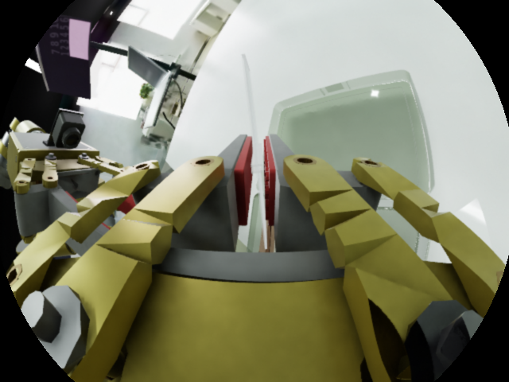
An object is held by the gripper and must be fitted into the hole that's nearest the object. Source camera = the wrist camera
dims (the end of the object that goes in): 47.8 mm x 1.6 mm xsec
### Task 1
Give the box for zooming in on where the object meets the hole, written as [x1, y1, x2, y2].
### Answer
[70, 10, 370, 310]
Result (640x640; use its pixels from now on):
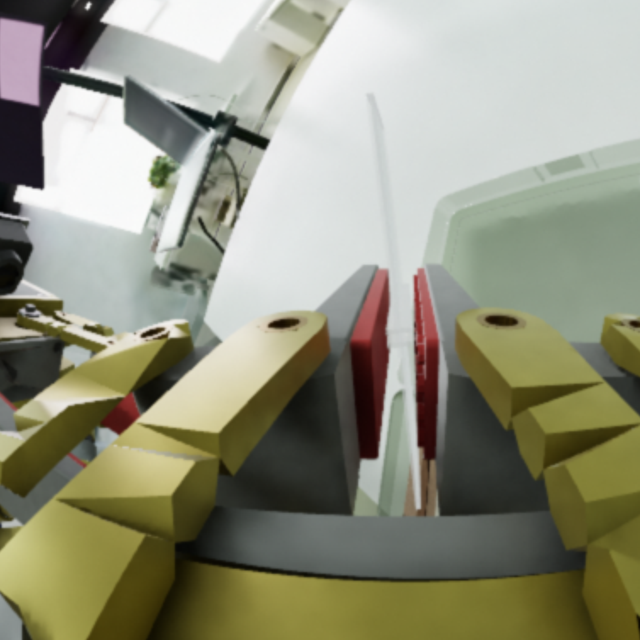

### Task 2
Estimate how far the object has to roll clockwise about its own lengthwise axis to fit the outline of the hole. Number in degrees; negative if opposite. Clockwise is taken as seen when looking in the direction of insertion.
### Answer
+5

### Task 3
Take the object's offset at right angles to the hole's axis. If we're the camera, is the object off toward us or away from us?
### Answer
away from us

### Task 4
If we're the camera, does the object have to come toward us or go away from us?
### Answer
toward us

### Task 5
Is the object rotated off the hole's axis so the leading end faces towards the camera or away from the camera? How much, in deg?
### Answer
Away, 1°

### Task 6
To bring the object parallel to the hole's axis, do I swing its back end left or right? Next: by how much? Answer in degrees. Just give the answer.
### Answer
Right, 1°

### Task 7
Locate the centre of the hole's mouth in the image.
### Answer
(425, 468)

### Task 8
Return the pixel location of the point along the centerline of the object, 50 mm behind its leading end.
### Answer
(402, 327)

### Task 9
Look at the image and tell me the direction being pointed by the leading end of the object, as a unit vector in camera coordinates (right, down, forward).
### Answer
[0.11, 0.88, 0.46]

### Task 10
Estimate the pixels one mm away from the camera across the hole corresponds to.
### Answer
1.8

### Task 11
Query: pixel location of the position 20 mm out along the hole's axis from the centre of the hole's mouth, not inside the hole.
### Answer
(422, 420)

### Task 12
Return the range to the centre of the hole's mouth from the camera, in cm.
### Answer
13.6 cm

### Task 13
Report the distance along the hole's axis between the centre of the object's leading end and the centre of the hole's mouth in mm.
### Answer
1.4 mm

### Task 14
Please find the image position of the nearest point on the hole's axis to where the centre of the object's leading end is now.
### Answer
(425, 465)

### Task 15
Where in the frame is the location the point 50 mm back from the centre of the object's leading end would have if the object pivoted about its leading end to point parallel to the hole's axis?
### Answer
(405, 326)

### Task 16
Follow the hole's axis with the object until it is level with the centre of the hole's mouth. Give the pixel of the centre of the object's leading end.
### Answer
(417, 465)
